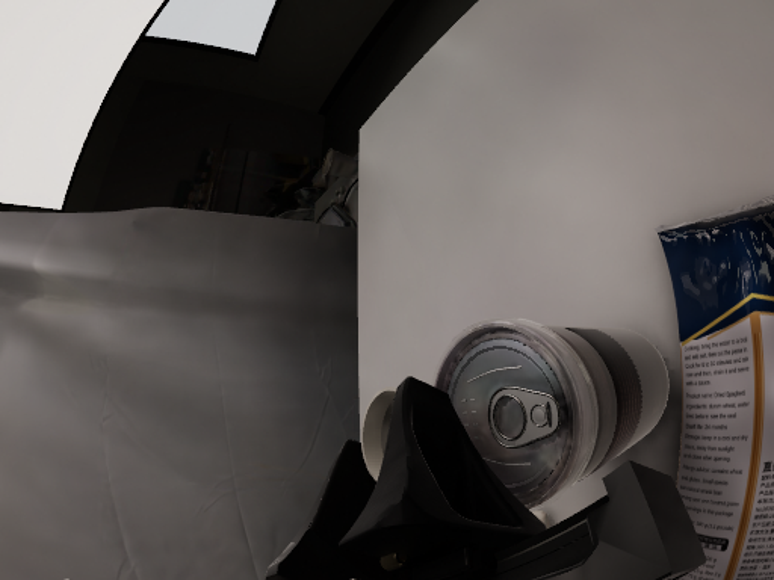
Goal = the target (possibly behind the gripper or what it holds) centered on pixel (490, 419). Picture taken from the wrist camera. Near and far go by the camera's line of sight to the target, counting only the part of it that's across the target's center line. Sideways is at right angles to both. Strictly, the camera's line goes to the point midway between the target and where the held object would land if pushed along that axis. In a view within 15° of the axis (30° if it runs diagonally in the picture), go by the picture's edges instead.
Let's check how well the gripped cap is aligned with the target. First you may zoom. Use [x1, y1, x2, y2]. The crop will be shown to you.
[310, 170, 720, 580]
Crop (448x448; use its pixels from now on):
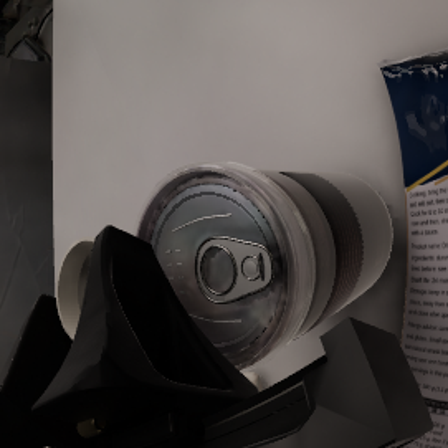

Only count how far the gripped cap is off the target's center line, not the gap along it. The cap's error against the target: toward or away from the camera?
Away

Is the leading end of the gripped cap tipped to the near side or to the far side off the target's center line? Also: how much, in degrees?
Far side, 5.9°

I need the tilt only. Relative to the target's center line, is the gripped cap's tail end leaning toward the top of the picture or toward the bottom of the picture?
Up

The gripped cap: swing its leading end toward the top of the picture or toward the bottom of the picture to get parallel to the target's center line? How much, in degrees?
Up, 6.5°

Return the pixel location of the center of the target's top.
[197, 272]

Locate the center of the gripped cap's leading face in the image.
[108, 291]

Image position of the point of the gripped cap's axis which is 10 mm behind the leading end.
[87, 291]

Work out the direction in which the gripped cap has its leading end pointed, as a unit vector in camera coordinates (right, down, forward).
[0.81, 0.25, 0.53]

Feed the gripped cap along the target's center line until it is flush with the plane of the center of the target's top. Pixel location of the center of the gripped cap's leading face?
[138, 286]
